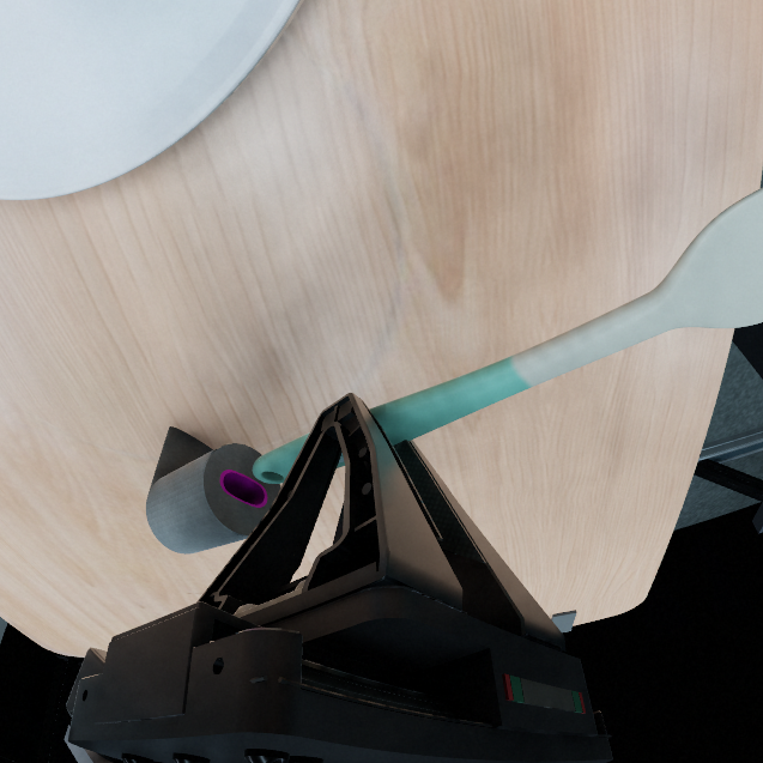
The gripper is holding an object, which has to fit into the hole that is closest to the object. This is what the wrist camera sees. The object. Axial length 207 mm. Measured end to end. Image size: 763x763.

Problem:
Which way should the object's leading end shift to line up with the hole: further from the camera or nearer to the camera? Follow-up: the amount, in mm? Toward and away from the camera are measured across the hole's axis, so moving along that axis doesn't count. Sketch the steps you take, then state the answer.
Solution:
Leading end at (259, 474), hole at (244, 488)
Gap along the axis ≈ 8.2 mm
Pushed straight in, it lands at (246, 480)
Its miss has a component of 5.5 px further from the camera
Scale that way ≈ 2.14 px/mm
Offset = 5.5 / 2.14 = 2.6 mm
So: nearer, 2.6 mm

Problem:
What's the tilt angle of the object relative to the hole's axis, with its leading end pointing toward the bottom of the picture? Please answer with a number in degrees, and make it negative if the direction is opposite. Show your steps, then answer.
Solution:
Leading end at (259, 474)
50 mm back along its center line: (362, 435)
If it were straight, that would be at (359, 431)
The difference has a component of 5.0 px toward the bottom of the picture
At about 3.41 px/mm, that's 5.0 / 3.41 = 1.5 mm
Its back end leans asin(1.5 / 50) = 2° that way, so its leading end points toward the top of the picture
So: -2
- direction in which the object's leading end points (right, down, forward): [-0.78, 0.39, 0.48]
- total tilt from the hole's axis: 2°
